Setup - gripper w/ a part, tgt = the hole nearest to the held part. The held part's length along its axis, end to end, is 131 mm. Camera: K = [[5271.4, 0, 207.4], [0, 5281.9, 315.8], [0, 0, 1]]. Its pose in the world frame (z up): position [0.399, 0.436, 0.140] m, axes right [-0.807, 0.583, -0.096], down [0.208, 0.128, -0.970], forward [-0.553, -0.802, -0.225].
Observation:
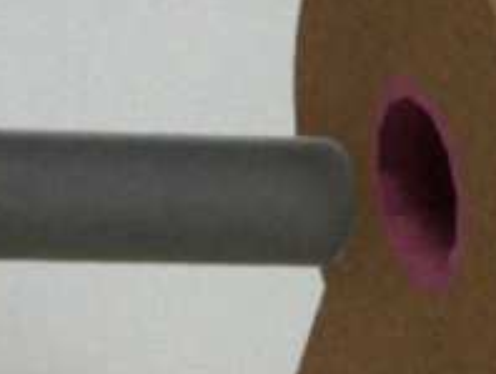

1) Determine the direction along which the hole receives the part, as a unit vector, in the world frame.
[-0.98, 0.22, 0.00]
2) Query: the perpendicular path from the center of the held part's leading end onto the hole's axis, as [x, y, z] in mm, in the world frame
[0.0, -0.1, 0.2]
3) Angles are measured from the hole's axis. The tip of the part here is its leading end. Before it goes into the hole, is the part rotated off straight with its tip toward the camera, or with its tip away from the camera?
It's rotated with its tip toward the camera.
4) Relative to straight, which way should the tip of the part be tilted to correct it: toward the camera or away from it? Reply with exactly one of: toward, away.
away
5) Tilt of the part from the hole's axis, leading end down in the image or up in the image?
down
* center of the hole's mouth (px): (417, 185)
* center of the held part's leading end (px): (339, 203)
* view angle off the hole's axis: 66°
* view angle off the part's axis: 69°
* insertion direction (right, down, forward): [0.91, -0.18, 0.37]
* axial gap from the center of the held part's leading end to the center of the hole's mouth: 7.4 mm
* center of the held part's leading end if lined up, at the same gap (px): (338, 200)
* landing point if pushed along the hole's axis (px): (417, 188)
